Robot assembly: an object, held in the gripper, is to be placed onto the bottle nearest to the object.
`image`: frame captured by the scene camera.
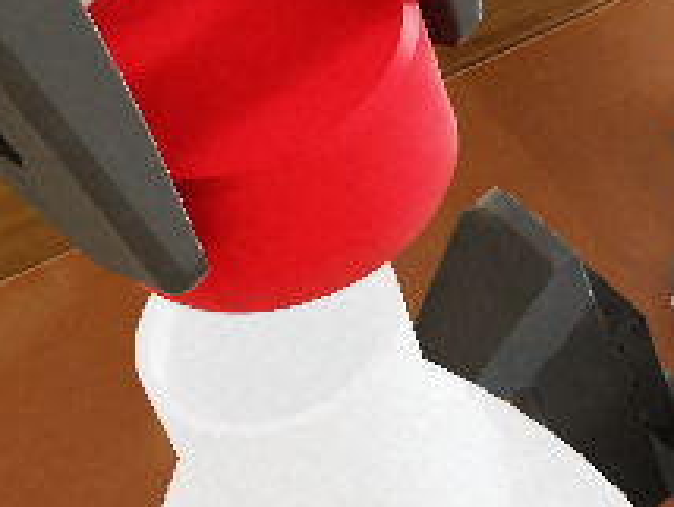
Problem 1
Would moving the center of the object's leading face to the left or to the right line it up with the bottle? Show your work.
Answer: Lower end at (277, 171), bottle at (266, 323)
Gap along the axis ≈ 16.2 mm
Pushed straight on, it lands at (320, 291)
Its miss has a component of 62.2 px to the right
Scale that way ≈ 11.13 px/mm
Offset = 62.2 / 11.13 = 5.6 mm
So: Left
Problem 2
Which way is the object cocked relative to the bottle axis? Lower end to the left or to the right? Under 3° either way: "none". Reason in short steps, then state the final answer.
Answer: Lower end at (277, 171)
10 mm back along its center line: (245, 90)
If it were straight, that would be at (248, 90)
The difference has a component of 2.2 px to the left
At about 12.32 px/mm, that's 2.2 / 12.32 = 0.2 mm
Its rear end leans asin(0.2 / 10) = 1° that way, so its lower end points to the right
So: none
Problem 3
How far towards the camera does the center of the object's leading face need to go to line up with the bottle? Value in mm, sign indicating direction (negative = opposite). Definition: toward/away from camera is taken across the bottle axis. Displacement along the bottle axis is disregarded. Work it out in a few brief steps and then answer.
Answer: Lower end at (277, 171), bottle at (266, 323)
Gap along the axis ≈ 16.2 mm
Pushed straight on, it lands at (320, 291)
Its miss has a component of 10.9 px further from the camera
Scale that way ≈ 8.35 px/mm
Offset = 10.9 / 8.35 = 1.3 mm
So: 1.3
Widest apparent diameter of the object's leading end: 368 px
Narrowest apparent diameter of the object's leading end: 259 px
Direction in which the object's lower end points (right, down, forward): [0.25, 0.62, 0.75]
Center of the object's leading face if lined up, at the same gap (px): (219, 205)
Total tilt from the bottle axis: 1°
